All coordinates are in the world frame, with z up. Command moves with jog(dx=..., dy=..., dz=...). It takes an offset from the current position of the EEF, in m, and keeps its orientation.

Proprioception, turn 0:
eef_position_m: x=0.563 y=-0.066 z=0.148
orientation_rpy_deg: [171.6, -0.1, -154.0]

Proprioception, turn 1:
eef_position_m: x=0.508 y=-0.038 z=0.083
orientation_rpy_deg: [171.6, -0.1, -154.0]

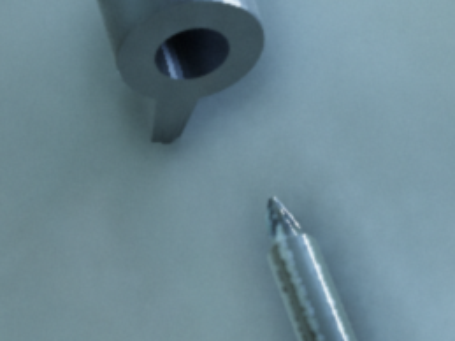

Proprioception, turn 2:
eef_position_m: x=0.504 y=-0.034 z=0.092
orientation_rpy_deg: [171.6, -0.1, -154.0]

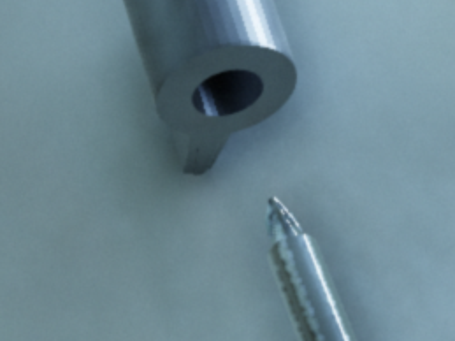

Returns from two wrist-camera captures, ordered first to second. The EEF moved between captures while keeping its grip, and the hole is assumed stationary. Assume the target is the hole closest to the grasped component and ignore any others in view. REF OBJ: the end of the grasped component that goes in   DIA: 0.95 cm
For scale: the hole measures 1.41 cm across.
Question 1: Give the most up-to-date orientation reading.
[171.6, -0.1, -154.0]
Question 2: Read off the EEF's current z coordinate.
0.092 m
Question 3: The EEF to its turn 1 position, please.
jog(dx=0.004, dy=-0.004, dz=-0.009)
